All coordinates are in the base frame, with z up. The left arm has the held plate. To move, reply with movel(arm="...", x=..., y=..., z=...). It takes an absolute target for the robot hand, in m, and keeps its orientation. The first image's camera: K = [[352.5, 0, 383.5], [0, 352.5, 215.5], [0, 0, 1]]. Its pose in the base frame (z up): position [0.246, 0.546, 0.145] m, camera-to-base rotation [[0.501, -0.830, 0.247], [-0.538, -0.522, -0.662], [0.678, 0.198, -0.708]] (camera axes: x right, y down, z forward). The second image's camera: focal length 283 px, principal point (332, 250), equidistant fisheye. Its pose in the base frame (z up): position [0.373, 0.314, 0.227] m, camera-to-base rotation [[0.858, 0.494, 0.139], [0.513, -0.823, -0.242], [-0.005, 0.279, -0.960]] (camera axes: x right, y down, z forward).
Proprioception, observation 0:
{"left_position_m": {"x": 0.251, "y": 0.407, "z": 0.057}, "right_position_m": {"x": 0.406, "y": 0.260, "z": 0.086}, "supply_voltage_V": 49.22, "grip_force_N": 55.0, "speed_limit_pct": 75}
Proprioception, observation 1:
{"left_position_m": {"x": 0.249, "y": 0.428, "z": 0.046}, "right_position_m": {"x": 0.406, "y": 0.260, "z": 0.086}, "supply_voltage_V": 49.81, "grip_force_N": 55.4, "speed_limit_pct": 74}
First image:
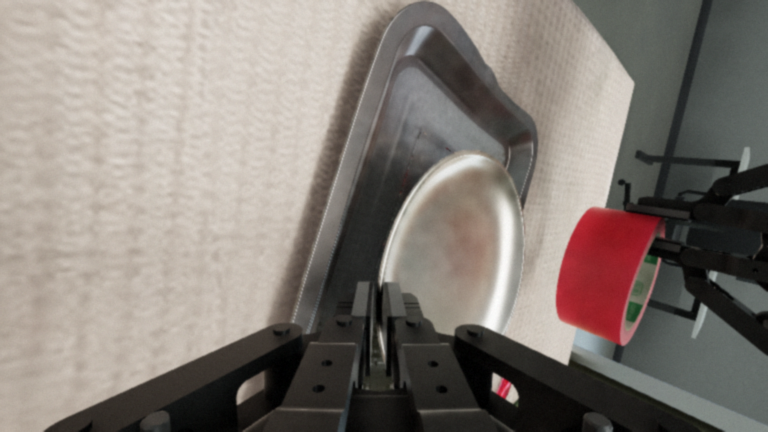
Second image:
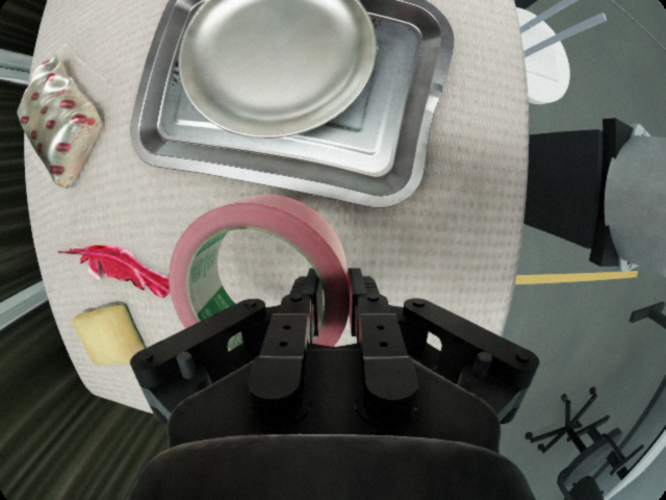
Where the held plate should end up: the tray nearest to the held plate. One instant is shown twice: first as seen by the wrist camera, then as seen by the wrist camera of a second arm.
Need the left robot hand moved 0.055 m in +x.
movel(arm="left", x=0.304, y=0.428, z=0.046)

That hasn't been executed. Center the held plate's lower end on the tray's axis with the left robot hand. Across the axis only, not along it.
movel(arm="left", x=0.251, y=0.421, z=0.046)
